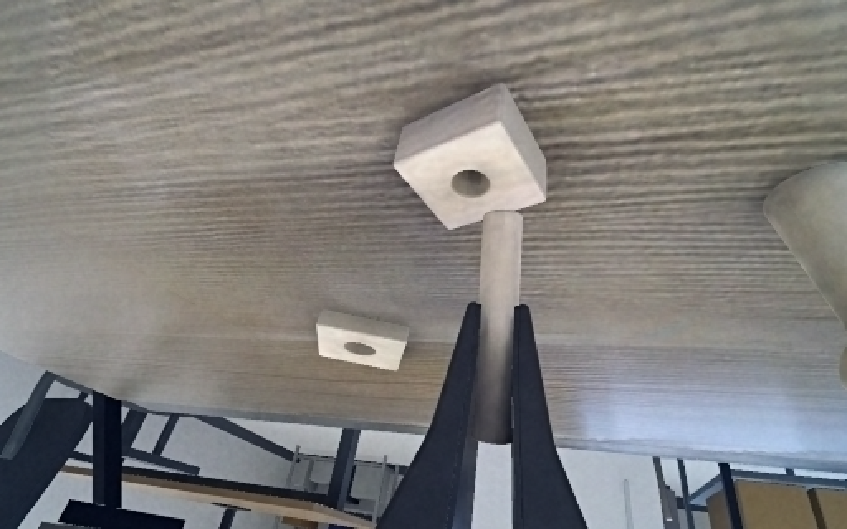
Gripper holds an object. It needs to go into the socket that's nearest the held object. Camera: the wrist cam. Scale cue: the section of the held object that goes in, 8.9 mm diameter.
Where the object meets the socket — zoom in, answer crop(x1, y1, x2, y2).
crop(410, 60, 700, 350)
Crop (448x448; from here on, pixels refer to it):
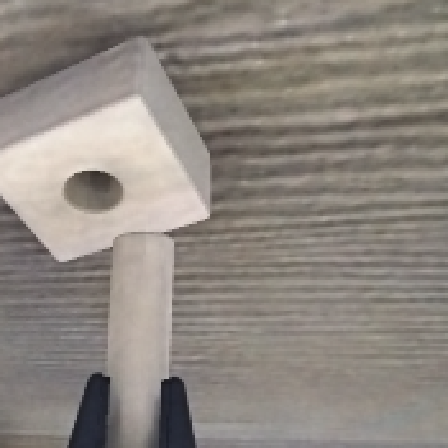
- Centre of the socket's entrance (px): (93, 193)
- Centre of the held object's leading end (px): (143, 238)
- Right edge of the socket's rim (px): (122, 195)
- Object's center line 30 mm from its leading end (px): (135, 444)
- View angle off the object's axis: 74.2°
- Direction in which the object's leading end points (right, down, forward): [0.06, -0.99, 0.15]
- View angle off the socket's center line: 45.4°
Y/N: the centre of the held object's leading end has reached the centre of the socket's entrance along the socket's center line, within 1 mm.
No
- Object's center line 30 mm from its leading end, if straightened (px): (131, 422)
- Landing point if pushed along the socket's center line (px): (147, 173)
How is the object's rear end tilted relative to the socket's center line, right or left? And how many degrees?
Right, 2.7°
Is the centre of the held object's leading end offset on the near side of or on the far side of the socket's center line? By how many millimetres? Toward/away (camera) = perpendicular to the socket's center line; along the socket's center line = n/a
Near side, 5 mm
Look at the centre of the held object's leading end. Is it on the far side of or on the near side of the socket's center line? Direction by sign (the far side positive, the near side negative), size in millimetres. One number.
-5
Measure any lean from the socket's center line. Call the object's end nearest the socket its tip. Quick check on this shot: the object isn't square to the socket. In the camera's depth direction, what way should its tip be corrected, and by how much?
Away from the camera, 25.4°
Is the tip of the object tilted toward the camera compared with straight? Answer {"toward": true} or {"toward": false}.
{"toward": true}
